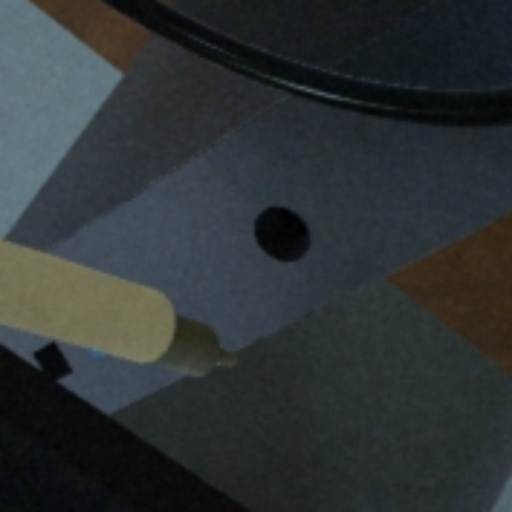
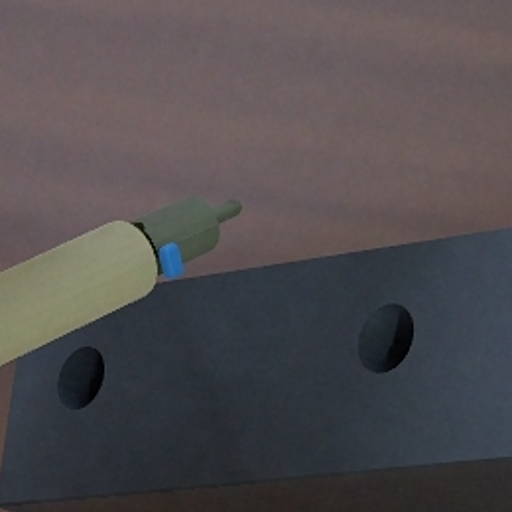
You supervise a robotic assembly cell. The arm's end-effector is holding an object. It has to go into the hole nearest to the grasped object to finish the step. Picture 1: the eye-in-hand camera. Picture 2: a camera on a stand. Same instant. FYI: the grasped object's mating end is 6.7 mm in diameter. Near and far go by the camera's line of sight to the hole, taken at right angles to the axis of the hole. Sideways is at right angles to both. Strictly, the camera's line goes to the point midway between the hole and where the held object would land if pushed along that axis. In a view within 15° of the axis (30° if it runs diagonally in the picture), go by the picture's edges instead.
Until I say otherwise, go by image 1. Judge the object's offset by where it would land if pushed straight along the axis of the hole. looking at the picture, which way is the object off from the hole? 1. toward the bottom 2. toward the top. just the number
1

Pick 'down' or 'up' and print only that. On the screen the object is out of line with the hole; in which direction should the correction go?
up

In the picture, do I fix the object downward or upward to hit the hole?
Fix it upward in the picture.

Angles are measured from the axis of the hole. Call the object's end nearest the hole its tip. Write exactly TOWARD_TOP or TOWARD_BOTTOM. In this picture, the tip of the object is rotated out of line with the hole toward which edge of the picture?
TOWARD_BOTTOM

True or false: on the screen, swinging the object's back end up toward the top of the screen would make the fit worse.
True
